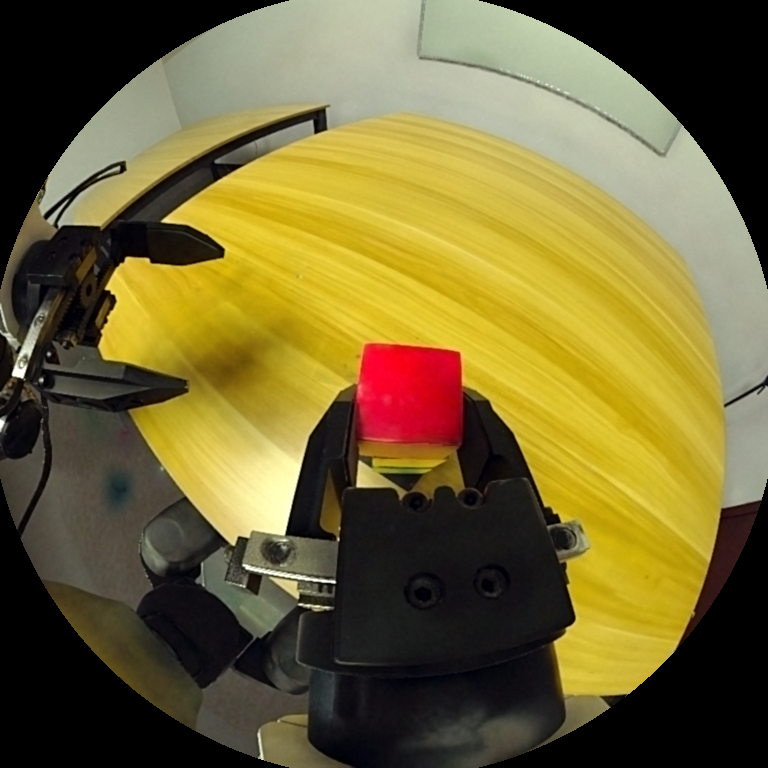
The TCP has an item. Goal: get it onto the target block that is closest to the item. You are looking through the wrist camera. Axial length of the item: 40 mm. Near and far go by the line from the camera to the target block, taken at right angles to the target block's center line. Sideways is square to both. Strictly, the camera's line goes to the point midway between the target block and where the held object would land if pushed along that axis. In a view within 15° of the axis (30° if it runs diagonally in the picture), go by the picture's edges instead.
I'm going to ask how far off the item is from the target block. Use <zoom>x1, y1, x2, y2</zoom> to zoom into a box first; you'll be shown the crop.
<zoom>310, 330, 480, 500</zoom>
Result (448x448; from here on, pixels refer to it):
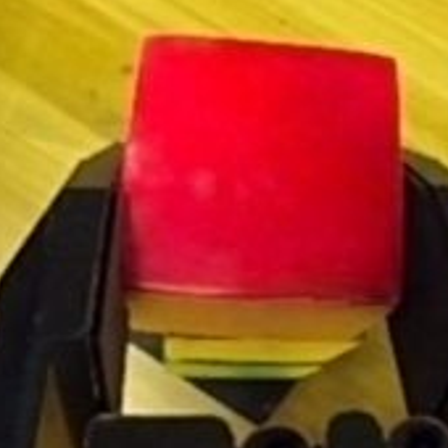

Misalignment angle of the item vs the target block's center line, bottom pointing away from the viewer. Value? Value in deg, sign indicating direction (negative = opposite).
1

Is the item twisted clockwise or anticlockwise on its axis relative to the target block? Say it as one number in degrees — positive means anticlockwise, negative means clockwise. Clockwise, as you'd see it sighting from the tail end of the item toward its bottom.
-4

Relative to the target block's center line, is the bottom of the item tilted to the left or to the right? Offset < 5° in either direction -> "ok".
ok

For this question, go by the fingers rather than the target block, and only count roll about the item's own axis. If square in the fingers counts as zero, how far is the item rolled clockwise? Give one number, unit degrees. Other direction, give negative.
5

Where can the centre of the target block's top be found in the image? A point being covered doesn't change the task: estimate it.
(268,244)

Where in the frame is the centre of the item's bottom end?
(245,237)

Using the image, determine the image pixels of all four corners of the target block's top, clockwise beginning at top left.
(170,148), (360,154), (370,342), (164,341)

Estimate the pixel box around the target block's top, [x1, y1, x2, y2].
[164, 148, 370, 342]

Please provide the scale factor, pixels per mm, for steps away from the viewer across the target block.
5.0

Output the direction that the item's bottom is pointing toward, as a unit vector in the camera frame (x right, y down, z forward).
[-0.02, 0.38, 0.92]

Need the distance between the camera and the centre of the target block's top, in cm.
13.9 cm

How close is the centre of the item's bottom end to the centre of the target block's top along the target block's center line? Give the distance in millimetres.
1.8 mm

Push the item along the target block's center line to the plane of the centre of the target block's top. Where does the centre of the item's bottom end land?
(244,239)

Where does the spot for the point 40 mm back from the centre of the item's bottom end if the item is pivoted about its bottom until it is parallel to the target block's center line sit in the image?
(275,160)

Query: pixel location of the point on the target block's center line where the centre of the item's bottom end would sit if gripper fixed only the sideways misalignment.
(269,241)
